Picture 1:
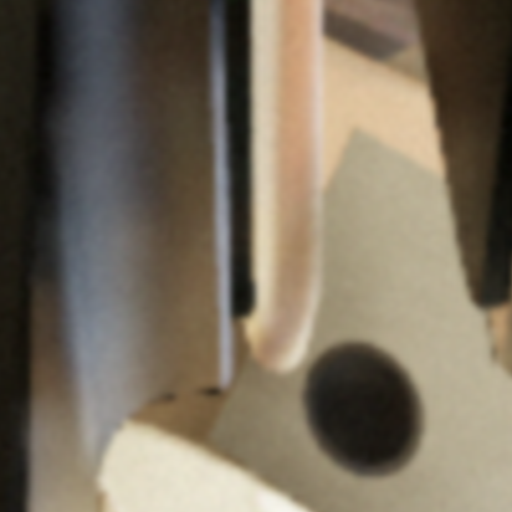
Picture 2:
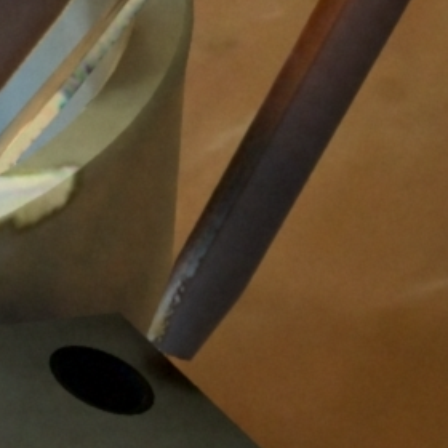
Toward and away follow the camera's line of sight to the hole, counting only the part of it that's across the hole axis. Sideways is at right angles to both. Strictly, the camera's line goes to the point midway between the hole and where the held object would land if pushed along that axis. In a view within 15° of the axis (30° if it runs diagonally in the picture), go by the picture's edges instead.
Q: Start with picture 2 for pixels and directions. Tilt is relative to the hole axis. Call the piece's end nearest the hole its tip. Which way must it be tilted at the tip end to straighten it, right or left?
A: right
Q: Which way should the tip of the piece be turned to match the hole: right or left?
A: Right
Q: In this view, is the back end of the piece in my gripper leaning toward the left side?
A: No
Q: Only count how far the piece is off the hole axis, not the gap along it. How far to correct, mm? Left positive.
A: 4.3 mm
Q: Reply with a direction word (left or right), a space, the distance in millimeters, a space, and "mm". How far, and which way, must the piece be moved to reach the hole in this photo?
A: left 4.3 mm
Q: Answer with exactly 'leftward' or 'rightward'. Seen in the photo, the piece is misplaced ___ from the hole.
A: rightward
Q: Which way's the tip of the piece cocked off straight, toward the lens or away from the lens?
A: Toward
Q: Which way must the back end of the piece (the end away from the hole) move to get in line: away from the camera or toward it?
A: Toward it
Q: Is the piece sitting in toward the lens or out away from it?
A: out
